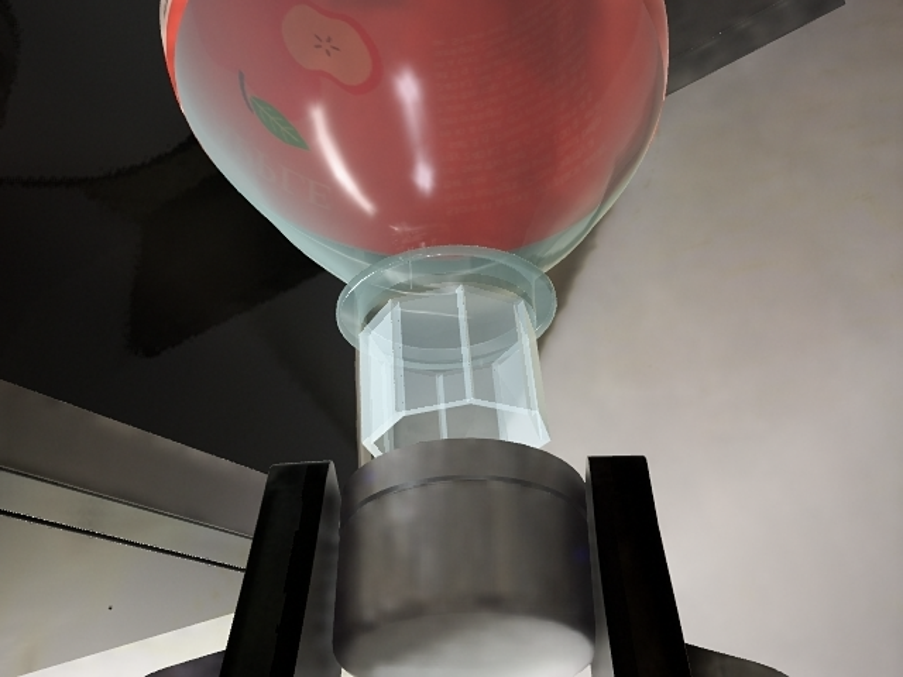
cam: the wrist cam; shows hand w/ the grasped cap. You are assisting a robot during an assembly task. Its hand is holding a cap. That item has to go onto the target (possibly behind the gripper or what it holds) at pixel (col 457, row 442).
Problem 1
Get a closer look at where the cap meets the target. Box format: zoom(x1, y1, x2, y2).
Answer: zoom(250, 210, 700, 660)
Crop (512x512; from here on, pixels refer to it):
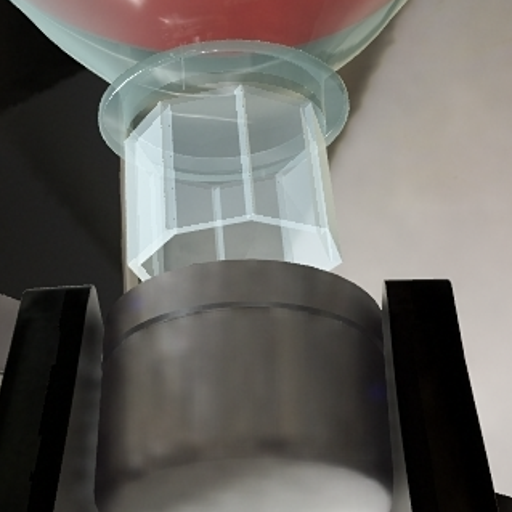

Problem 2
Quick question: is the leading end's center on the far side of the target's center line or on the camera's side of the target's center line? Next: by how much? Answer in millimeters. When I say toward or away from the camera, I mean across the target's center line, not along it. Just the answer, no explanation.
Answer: 3 mm to the camera's side

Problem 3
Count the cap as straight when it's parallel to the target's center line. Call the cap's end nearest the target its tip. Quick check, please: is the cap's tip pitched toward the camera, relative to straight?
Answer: No

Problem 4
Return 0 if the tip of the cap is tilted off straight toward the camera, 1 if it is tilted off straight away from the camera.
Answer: 1

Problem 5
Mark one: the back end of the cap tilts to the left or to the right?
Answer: left

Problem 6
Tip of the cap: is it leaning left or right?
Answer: Right.

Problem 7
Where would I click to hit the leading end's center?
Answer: (244, 331)

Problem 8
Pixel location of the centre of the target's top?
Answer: (236, 263)

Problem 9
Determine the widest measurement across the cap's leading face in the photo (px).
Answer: 279

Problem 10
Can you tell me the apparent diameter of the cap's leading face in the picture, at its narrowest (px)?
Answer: 135

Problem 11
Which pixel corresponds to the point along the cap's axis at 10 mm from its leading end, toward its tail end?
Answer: (246, 416)

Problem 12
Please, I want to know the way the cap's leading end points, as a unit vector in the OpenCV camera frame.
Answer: [-0.01, -0.78, 0.63]

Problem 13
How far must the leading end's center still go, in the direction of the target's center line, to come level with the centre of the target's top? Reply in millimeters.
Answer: 10 mm

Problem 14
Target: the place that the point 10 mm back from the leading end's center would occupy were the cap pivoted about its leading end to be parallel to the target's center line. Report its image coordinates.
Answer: (251, 421)

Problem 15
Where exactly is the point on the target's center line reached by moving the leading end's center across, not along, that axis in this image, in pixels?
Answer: (242, 341)

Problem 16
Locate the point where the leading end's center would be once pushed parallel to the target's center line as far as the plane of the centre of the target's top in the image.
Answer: (237, 252)
